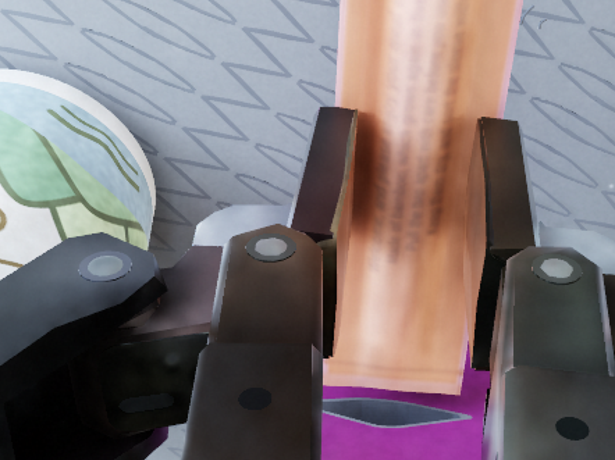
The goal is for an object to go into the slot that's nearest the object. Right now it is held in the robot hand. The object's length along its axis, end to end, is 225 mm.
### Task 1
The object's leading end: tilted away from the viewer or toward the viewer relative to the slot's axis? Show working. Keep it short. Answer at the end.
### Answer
Leading end at x=391, y=389
50 mm back along its center line: x=414, y=164
If it were straight, that would be at x=413, y=170
The difference has a component of 6.2 px away from the viewer
At about 3.51 px/mm, that's 6.2 / 3.51 = 1.8 mm
Its back end leans asin(1.8 / 50) = 2° that way, so its leading end points toward the viewer
So: Toward

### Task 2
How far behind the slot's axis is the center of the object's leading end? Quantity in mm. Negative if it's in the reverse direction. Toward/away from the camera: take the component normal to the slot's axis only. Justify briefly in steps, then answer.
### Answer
Leading end at x=391, y=389, slot at x=389, y=413
Gap along the axis ≈ 8.4 mm
Pushed straight in, it lands at x=388, y=419
Its miss has a component of 6.1 px toward the viewer
Scale that way ≈ 3.86 px/mm
Offset = 6.1 / 3.86 = 1.6 mm
So: -1.6

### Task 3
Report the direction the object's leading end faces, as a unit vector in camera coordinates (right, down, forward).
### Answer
[-0.06, 0.80, 0.60]

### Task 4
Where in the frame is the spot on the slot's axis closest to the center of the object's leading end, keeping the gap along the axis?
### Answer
x=392, y=383
